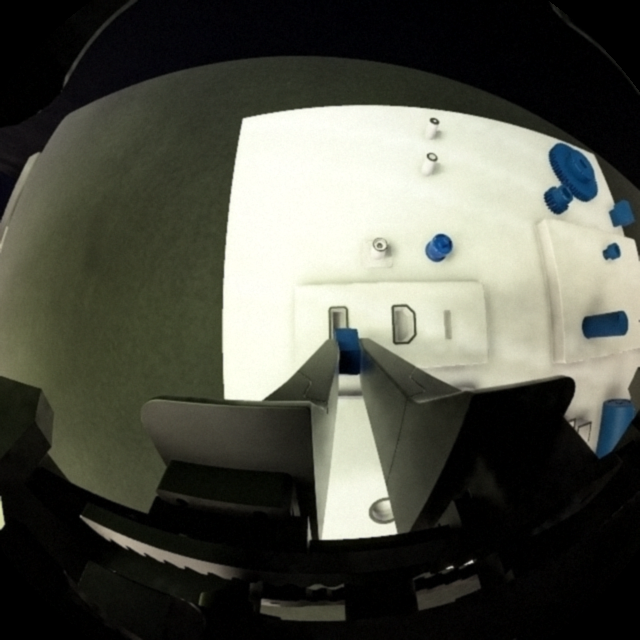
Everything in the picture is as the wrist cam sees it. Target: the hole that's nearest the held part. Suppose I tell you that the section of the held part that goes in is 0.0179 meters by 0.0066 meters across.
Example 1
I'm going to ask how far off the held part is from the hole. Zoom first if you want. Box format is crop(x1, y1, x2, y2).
crop(270, 280, 410, 420)
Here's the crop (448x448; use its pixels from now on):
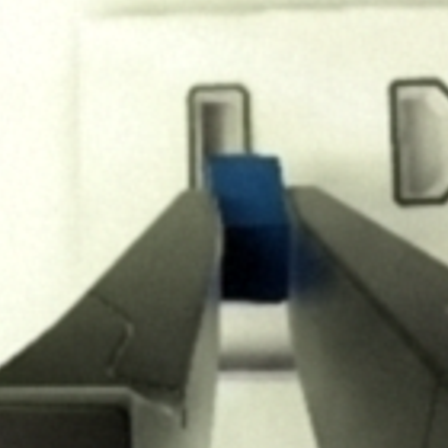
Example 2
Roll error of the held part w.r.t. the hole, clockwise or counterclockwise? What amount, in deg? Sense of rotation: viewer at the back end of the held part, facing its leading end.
Clockwise, 1.1°
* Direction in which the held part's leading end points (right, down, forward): [0.02, -0.14, 0.99]
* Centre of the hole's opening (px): (219, 149)
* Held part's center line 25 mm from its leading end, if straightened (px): (236, 214)
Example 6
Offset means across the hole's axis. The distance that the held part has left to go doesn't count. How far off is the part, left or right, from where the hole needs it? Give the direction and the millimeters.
3.1 mm right
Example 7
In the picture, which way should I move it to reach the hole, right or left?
left
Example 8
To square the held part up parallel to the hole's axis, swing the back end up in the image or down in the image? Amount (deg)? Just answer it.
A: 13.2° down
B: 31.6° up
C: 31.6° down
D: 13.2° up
D
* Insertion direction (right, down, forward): [0.09, 0.09, 0.99]
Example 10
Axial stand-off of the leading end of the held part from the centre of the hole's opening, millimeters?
Can't tell exactly from nearly end-on: roughly 12 to 28 mm. A look from the side would settle it.
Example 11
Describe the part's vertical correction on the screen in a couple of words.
Move it up
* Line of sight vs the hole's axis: 4.1°
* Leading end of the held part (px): (237, 213)
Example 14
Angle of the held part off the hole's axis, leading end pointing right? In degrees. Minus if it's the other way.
-4.3
